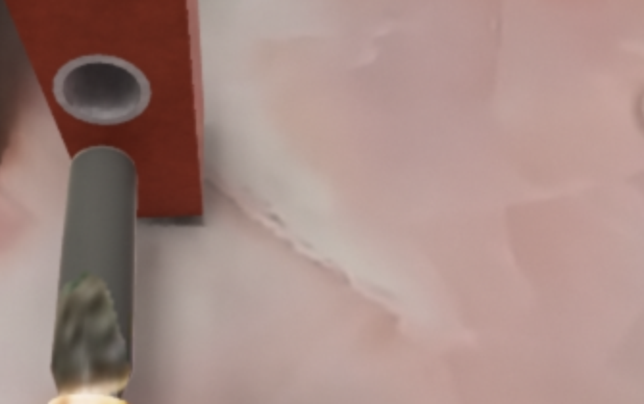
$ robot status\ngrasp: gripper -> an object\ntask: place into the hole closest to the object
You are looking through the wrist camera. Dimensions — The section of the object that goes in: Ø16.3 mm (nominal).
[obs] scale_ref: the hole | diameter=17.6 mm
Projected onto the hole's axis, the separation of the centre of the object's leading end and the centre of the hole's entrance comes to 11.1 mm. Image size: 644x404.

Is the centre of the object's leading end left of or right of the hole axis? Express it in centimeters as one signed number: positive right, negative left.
0.18
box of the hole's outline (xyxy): [62, 62, 141, 118]
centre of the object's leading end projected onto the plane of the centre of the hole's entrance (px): (106, 130)
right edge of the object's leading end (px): (136, 171)
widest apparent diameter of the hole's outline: 79 px
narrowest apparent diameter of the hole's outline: 56 px
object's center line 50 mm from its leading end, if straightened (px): (86, 373)
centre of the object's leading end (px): (103, 169)

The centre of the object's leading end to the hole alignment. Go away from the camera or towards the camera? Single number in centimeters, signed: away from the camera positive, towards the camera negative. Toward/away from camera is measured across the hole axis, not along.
-1.30
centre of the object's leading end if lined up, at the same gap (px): (98, 133)
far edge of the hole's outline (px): (99, 118)
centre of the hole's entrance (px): (101, 92)

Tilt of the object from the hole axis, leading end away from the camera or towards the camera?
away

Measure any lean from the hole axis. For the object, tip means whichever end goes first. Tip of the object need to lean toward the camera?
Yes
